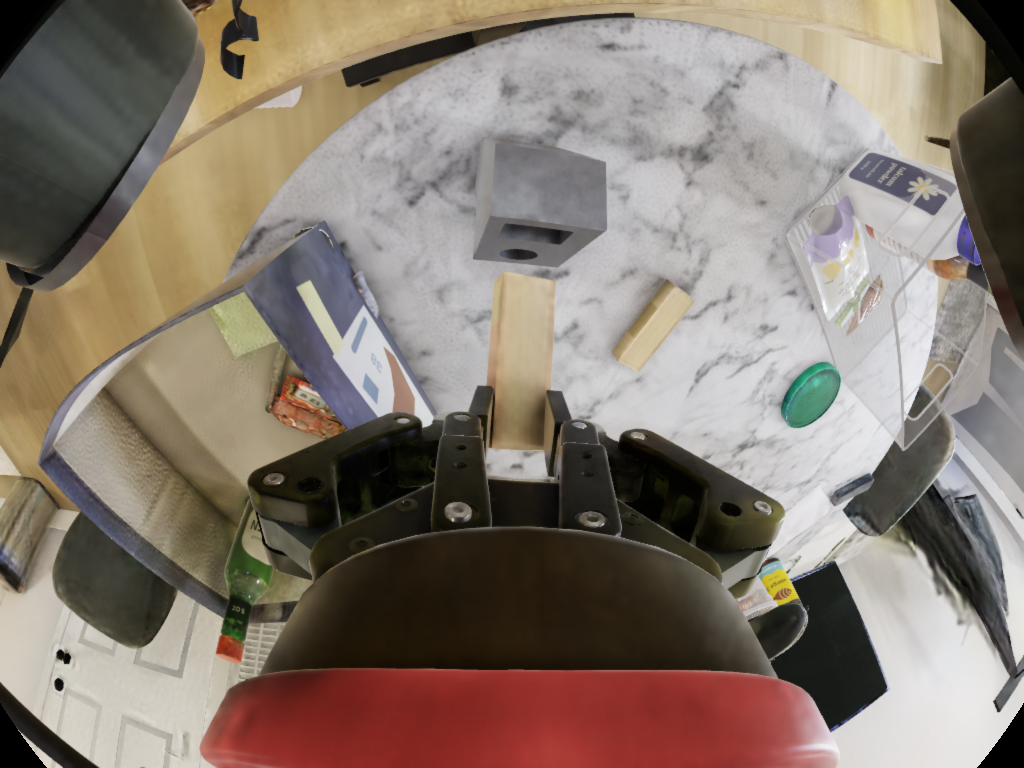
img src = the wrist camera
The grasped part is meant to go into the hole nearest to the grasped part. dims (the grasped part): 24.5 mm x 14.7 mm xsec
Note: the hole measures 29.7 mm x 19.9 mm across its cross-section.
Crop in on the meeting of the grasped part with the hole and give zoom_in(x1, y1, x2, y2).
zoom_in(360, 190, 660, 490)
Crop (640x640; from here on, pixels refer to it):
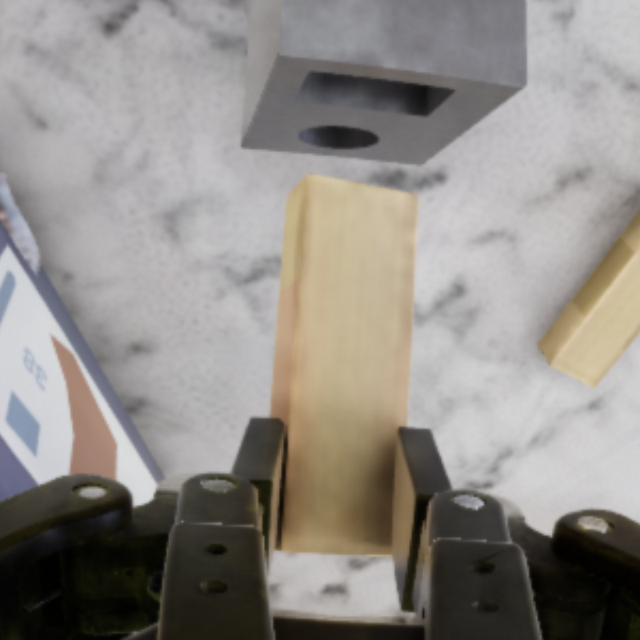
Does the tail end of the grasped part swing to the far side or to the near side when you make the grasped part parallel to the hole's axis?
far side
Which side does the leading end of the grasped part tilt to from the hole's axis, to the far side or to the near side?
far side
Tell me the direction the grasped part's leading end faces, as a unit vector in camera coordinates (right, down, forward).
[0.07, -0.99, 0.10]
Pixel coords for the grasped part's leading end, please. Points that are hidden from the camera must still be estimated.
(352, 193)
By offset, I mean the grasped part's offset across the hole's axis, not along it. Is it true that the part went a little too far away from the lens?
Yes
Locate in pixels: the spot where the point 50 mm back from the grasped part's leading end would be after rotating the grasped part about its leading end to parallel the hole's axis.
(340, 432)
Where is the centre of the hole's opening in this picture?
(372, 94)
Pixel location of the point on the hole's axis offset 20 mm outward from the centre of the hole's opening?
(368, 188)
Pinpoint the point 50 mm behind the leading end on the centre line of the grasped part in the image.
(336, 431)
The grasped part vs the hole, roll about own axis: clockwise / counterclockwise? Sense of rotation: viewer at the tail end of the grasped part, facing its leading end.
clockwise
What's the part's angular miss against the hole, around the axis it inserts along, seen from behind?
8.2 degrees clockwise
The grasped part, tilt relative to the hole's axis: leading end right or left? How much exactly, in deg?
right, 0.9 deg
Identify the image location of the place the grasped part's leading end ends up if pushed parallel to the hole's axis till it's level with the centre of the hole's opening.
(356, 105)
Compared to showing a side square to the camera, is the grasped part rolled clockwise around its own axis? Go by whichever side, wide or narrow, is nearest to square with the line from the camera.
yes
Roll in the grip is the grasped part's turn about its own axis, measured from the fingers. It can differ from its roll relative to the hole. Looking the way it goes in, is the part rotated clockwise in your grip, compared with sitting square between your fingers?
Yes
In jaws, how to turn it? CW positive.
-18.3°
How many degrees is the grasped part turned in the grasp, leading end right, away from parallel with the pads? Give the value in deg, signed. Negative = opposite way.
-0.3
